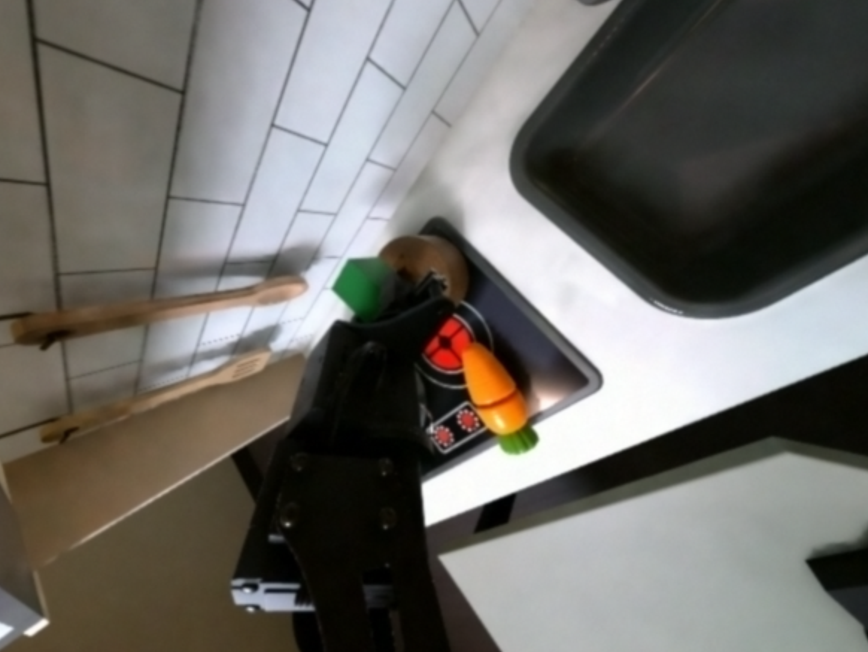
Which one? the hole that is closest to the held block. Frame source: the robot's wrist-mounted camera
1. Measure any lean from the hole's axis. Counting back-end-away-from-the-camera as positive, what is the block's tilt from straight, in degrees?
-6 degrees
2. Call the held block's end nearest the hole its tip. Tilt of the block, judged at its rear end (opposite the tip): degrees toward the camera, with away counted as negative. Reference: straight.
6°
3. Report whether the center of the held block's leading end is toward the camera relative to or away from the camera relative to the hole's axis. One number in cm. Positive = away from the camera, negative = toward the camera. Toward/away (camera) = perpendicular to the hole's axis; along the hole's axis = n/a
0.04
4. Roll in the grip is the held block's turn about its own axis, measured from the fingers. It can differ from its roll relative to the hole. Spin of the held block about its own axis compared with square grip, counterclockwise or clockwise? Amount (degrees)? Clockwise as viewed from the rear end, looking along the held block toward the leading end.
counterclockwise, 5°
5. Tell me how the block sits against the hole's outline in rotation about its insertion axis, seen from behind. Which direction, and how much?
Counterclockwise, 6 degrees
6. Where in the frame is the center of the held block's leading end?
(387, 285)
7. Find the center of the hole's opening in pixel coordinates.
(407, 282)
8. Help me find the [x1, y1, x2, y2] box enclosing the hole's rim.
[383, 253, 433, 311]
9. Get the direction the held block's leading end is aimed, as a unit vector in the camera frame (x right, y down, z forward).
[0.47, -0.16, 0.87]
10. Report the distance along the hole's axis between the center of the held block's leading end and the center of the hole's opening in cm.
2.74 cm
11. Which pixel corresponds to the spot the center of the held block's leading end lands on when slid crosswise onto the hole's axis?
(388, 287)
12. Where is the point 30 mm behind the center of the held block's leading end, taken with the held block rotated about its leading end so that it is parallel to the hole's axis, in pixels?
(360, 292)
